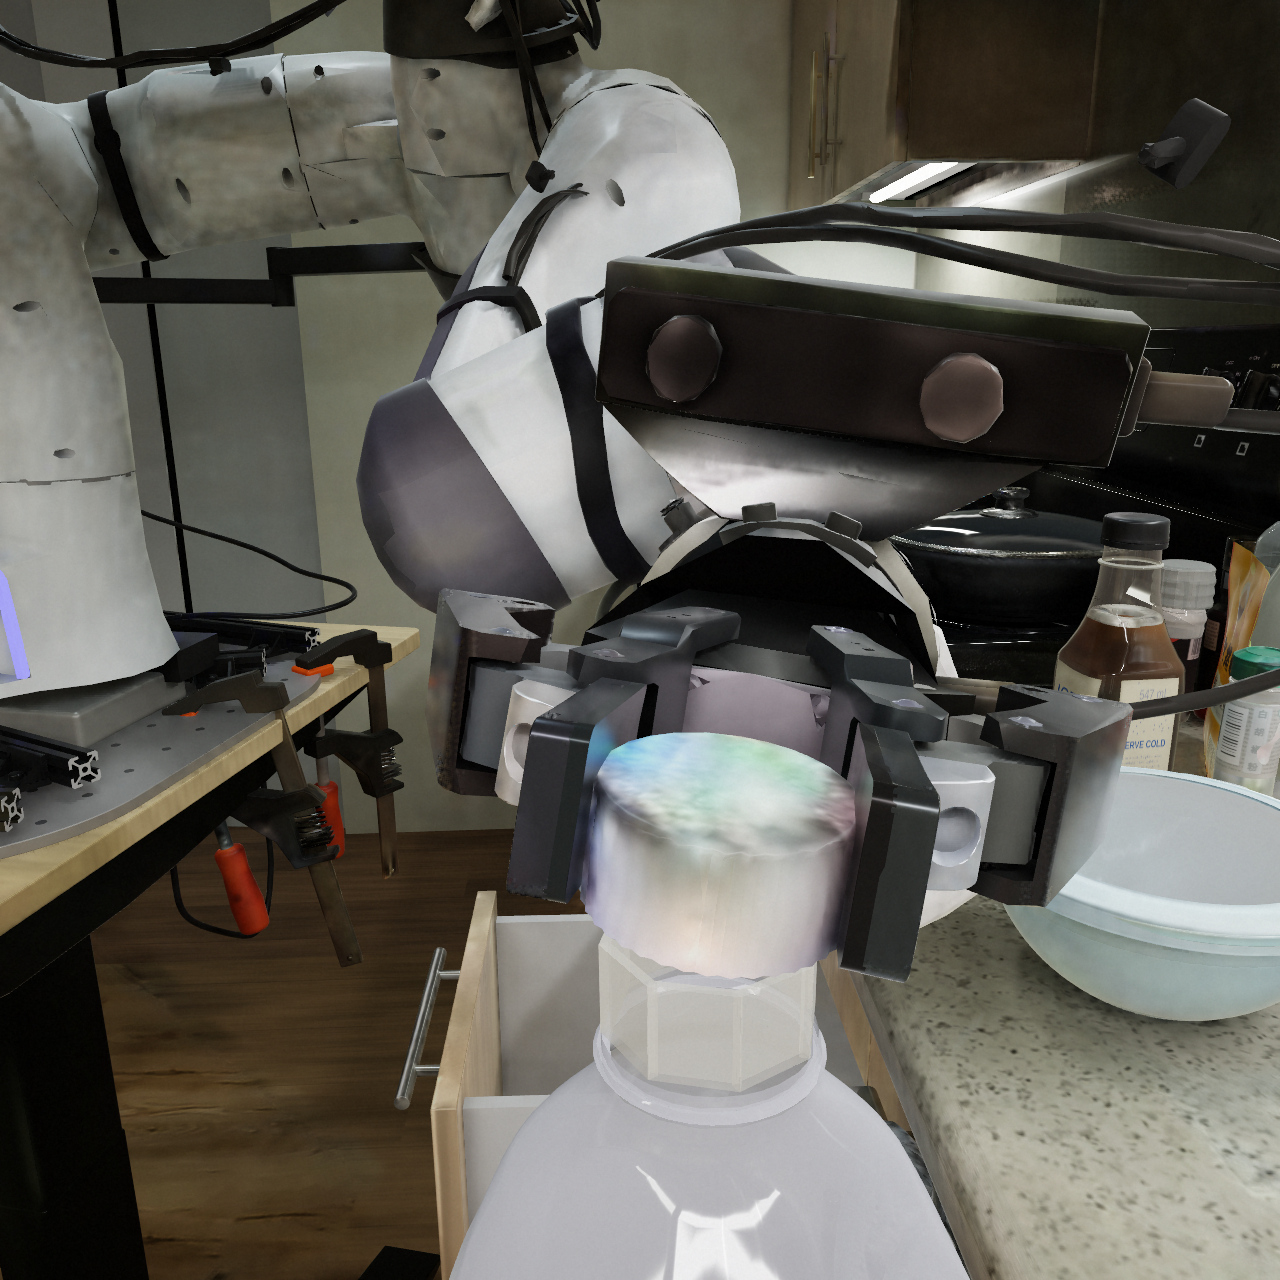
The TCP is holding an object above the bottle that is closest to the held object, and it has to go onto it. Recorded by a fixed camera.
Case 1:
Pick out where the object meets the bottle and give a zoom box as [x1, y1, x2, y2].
[590, 670, 1000, 1080]
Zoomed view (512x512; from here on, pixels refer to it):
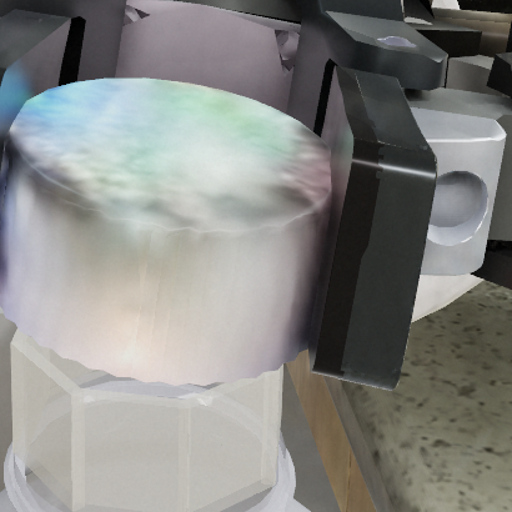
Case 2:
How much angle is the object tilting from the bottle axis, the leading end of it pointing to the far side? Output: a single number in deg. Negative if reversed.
2
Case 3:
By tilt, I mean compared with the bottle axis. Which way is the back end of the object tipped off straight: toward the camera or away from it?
The back end is tipped toward the camera.
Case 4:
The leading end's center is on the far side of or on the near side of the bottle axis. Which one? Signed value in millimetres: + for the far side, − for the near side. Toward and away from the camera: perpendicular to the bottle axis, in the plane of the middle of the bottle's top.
0.4
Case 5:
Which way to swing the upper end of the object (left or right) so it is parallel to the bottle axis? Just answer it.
left
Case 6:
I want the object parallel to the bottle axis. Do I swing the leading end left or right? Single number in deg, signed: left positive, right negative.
-7
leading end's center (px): [153, 285]
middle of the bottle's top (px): [149, 327]
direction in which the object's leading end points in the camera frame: [-0.10, 0.95, 0.30]
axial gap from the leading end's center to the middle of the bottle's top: 4.5 mm
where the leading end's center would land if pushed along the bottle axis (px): [152, 325]
